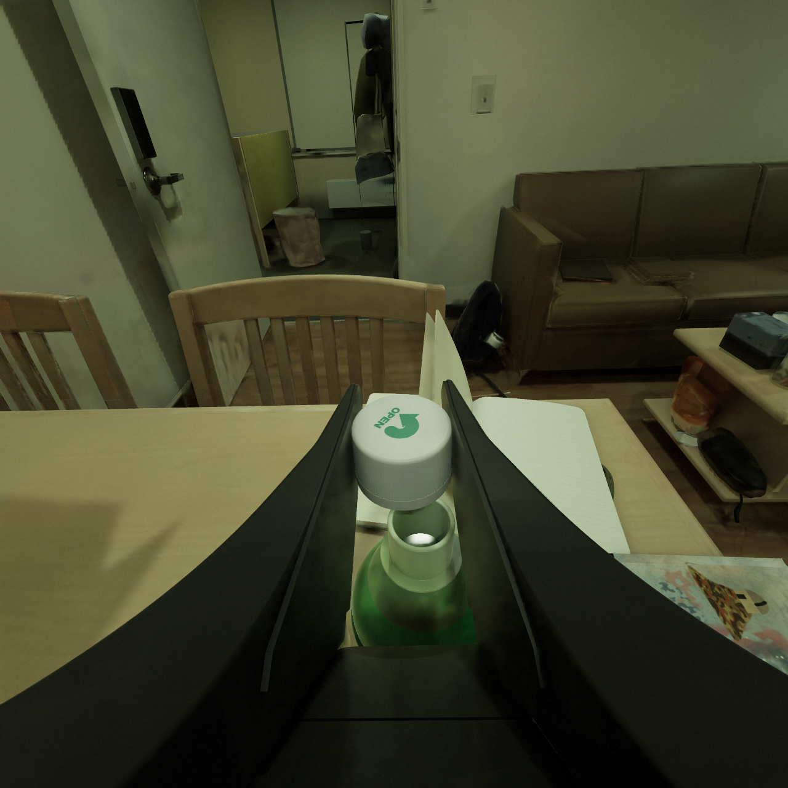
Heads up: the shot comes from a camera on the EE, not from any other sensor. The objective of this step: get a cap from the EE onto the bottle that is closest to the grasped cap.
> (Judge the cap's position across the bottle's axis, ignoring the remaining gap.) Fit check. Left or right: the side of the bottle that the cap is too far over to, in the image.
Left
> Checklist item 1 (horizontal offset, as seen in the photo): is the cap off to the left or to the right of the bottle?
Left
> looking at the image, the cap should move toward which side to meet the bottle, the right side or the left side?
the right side
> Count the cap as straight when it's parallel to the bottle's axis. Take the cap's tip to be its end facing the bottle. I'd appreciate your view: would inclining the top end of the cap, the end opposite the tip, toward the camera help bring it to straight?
No
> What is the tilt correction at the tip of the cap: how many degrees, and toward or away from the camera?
2° toward the camera
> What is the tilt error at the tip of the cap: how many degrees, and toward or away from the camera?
2° away from the camera
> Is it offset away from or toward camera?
Toward
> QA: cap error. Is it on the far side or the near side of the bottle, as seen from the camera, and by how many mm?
Near side, 1.0 mm
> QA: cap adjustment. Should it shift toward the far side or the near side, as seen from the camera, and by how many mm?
Far side, 1.0 mm
